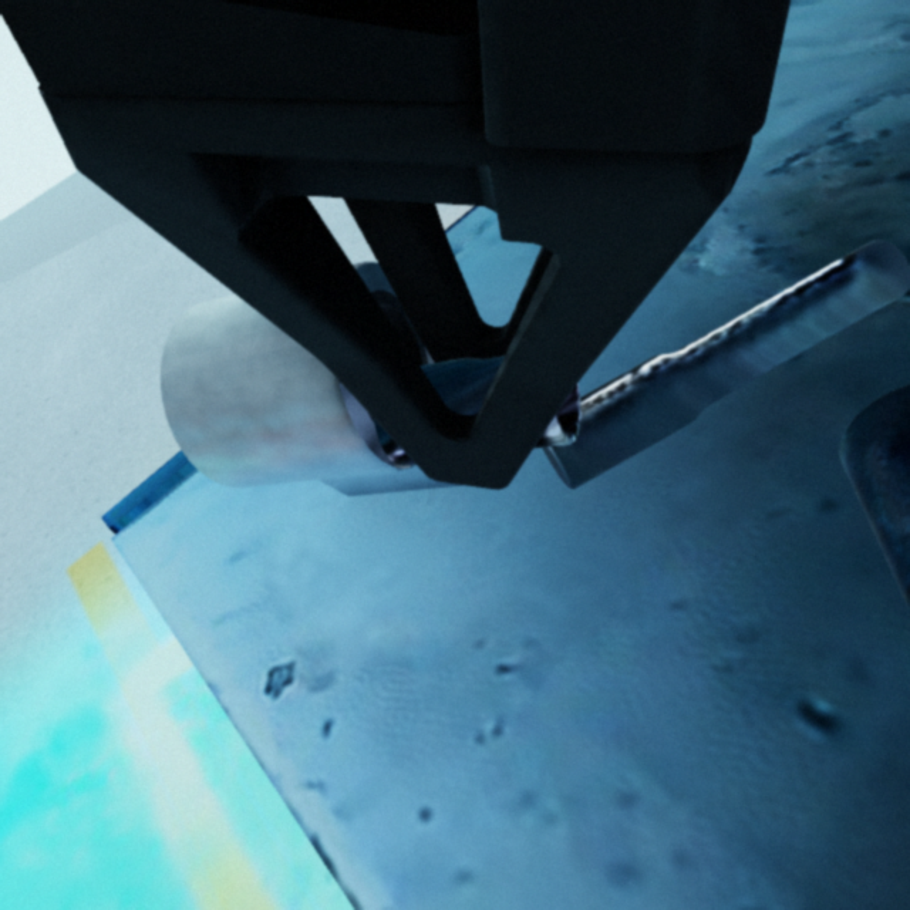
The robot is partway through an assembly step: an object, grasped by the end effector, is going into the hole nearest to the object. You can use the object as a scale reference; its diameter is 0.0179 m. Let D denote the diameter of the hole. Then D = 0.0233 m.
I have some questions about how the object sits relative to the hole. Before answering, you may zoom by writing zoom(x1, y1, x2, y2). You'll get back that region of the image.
zoom(200, 270, 620, 690)
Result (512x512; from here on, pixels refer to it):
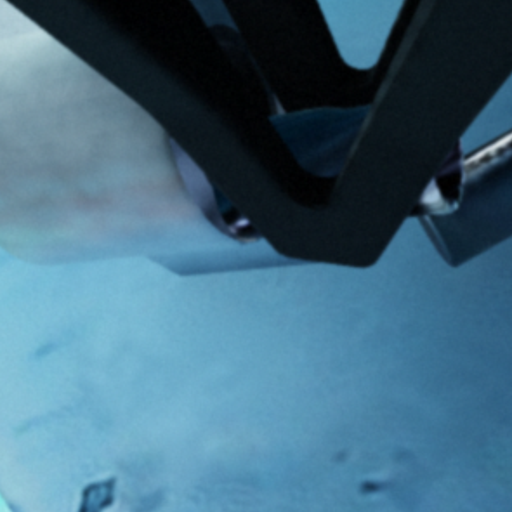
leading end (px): x=242, y=181
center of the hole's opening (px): x=236, y=117
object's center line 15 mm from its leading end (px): x=330, y=169
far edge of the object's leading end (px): x=270, y=174
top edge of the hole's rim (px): x=223, y=40
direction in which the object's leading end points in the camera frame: [-0.89, 0.09, 0.45]
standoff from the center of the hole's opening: 0.4 mm
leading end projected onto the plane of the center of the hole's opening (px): x=240, y=181
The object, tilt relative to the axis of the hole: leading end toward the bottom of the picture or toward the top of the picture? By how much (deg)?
0°
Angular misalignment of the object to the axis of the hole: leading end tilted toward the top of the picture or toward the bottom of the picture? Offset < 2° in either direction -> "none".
none
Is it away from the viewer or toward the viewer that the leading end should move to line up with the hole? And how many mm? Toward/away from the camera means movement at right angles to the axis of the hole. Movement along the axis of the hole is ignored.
away, 2.0 mm
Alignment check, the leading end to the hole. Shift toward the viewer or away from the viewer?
away
